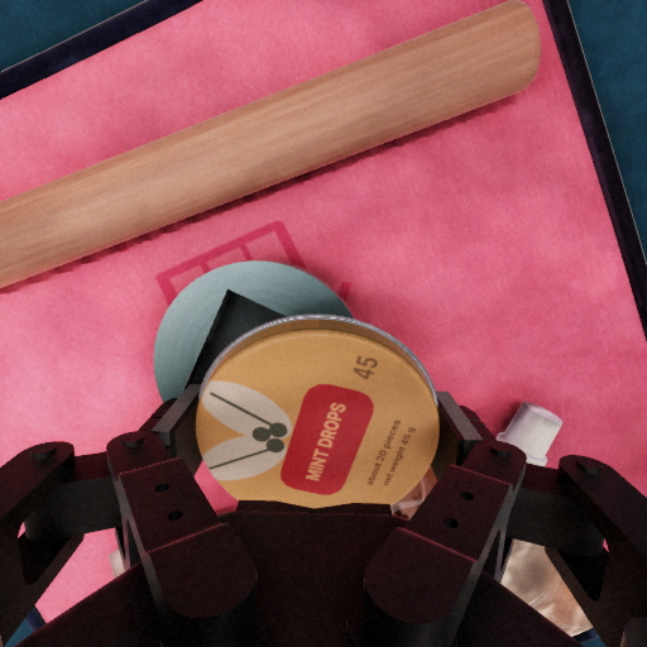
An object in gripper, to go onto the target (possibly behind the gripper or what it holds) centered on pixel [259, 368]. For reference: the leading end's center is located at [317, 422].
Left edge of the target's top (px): [154, 341]
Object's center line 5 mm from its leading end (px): [317, 432]
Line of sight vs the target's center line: 19°
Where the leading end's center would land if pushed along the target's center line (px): [318, 408]
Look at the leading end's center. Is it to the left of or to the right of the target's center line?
Right
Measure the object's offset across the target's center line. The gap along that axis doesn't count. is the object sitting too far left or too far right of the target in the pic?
too far right
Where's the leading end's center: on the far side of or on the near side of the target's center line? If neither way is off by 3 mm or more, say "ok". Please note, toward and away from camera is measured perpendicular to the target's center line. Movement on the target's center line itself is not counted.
Far side
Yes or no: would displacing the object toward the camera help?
Yes
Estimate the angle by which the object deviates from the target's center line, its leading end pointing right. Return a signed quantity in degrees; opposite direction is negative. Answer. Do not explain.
-4
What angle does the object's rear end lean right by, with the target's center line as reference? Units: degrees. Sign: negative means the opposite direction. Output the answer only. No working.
+4
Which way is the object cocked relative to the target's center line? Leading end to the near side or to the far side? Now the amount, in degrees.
14° to the near side
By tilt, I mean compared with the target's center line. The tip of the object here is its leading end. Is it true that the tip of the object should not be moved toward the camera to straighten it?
Yes
